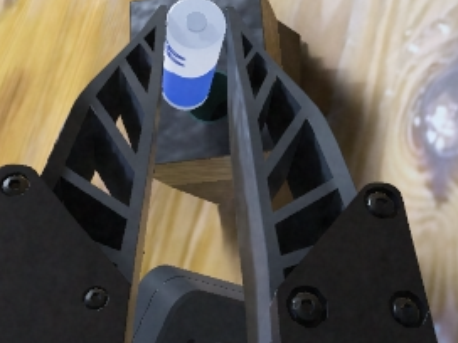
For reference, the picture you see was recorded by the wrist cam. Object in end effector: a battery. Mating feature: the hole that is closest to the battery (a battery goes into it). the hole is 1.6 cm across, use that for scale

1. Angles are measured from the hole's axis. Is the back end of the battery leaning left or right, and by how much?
Right, 20°
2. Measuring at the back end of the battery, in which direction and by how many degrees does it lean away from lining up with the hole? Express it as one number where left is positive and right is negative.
-20°
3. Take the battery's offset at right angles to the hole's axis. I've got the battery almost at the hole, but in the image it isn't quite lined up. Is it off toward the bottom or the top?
top
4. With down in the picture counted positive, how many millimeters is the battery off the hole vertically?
-1 mm
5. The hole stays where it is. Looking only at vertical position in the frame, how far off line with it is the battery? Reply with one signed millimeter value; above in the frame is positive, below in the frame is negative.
+1 mm
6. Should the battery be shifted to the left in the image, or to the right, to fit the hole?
It should be shifted to the right.
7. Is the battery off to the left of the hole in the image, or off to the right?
It's off to the left.
